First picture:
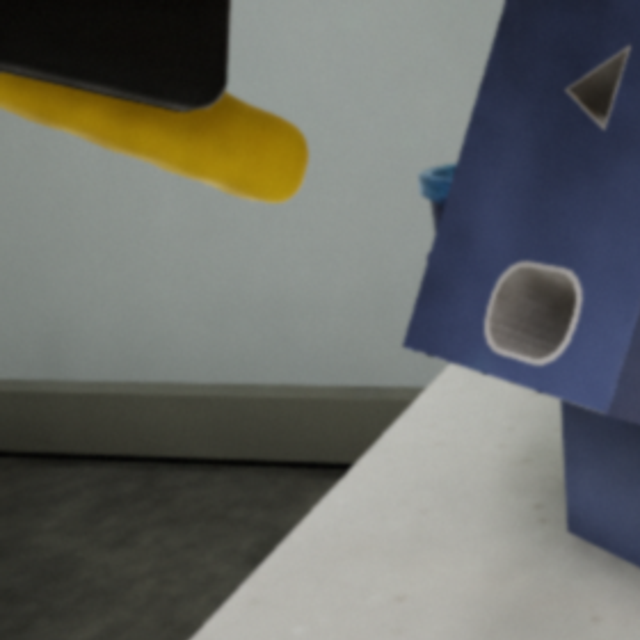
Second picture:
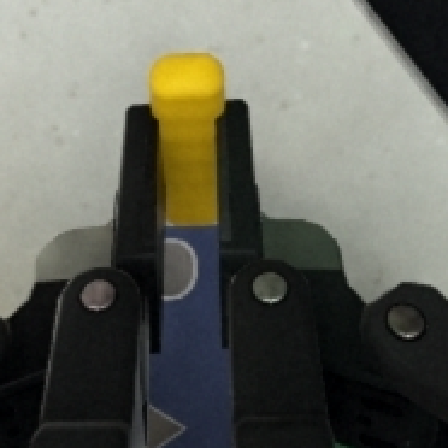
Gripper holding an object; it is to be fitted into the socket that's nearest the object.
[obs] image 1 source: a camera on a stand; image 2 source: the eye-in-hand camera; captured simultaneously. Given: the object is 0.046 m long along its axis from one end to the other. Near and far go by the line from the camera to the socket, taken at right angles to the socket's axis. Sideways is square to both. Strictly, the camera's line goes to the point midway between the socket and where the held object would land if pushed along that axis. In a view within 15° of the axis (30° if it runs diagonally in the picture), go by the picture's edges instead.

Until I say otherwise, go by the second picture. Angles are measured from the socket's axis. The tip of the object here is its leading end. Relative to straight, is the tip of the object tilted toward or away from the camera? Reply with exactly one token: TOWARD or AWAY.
TOWARD
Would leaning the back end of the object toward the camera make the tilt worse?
No
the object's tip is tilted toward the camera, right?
yes
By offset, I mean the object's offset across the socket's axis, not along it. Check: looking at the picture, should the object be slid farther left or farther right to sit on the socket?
Farther left
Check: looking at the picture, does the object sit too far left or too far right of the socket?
Too far right
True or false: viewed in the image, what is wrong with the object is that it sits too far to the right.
True
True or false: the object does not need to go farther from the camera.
False
